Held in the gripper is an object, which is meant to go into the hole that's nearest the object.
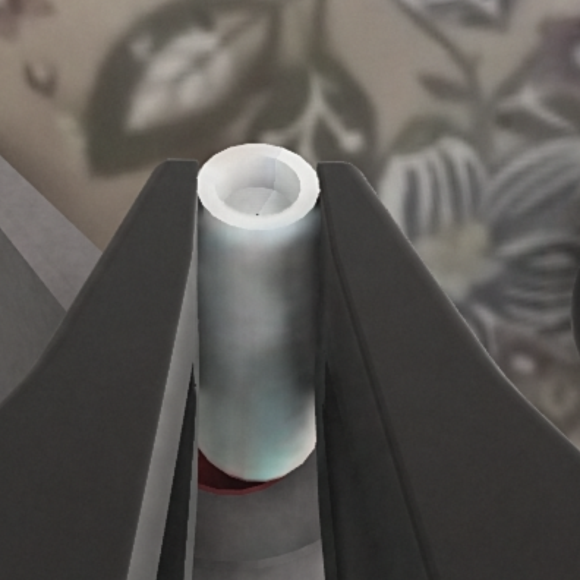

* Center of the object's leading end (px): (254, 433)
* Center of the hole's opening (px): (229, 435)
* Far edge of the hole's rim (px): (230, 385)
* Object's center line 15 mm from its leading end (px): (256, 309)
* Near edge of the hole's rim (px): (229, 490)
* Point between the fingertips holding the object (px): (256, 219)
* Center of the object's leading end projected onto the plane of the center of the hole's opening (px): (254, 454)
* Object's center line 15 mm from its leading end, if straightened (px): (255, 292)

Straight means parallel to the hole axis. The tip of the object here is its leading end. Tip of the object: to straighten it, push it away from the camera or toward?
Toward

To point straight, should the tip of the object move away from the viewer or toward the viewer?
toward

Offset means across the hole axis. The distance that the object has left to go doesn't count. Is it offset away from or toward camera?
Toward

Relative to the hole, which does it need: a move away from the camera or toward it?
away

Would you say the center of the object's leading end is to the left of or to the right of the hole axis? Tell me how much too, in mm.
2 mm right

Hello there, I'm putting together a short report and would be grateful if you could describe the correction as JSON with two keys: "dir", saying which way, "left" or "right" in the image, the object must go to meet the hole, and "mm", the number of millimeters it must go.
{"dir": "left", "mm": 2}
